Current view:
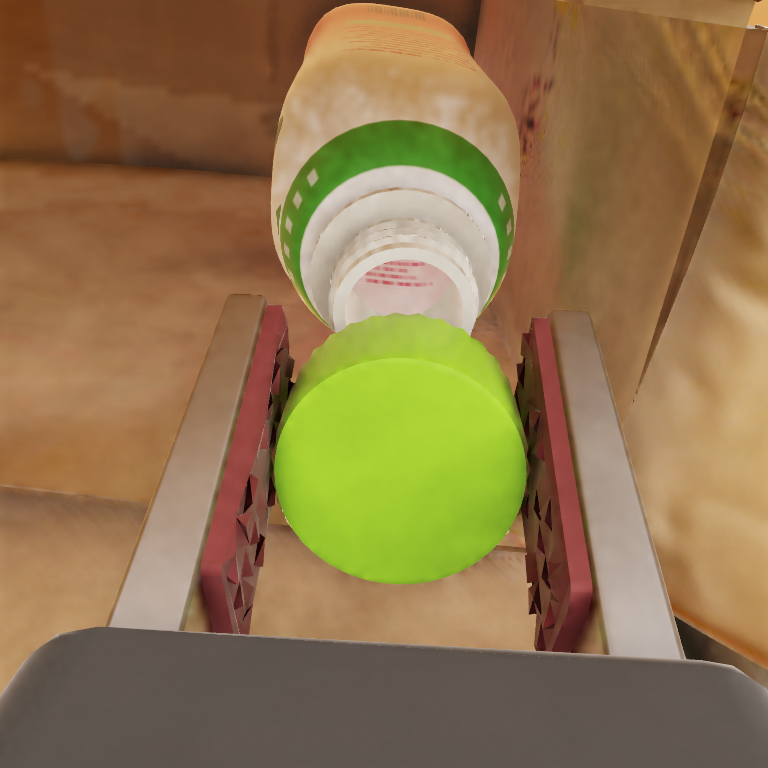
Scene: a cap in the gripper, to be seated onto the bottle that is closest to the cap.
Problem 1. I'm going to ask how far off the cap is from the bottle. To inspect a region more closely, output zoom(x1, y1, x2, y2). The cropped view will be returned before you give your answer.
zoom(260, 200, 660, 600)
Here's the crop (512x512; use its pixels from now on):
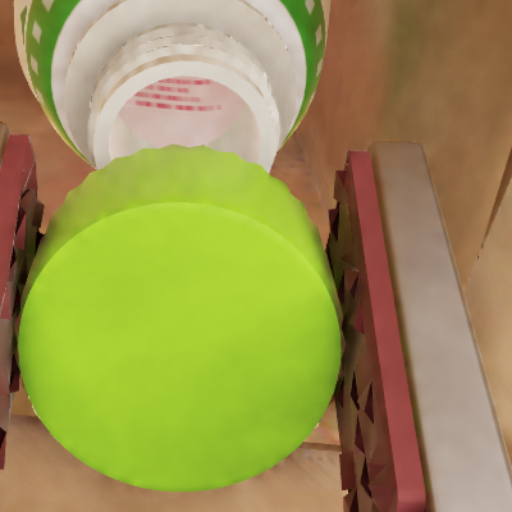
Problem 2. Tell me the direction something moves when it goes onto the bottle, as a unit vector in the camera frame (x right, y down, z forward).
[-0.02, -0.54, 0.84]
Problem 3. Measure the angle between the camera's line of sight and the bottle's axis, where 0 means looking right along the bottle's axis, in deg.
27 degrees
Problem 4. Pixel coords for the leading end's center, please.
(181, 286)
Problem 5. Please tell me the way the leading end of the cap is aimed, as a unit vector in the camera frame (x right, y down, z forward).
[0.04, -0.35, 0.94]
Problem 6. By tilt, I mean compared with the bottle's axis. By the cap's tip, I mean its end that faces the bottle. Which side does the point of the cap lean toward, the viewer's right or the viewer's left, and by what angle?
The viewer's right, 2°
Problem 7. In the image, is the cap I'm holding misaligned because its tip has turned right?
Yes
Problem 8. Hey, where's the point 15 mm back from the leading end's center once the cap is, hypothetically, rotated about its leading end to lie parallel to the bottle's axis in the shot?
(187, 379)
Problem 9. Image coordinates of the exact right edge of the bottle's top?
(277, 139)
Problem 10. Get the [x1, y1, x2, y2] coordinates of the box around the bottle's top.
[94, 61, 276, 224]
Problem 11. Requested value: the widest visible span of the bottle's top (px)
185 px
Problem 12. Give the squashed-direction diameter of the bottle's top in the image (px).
162 px
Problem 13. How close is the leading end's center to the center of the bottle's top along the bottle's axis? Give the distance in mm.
32.5 mm
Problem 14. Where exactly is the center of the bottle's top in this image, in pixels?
(184, 146)
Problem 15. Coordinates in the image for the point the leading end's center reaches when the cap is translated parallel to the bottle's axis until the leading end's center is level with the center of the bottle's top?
(171, 147)
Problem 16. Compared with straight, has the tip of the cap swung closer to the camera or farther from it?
farther
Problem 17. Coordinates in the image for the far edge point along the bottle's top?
(190, 225)
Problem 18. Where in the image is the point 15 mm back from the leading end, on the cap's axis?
(178, 350)
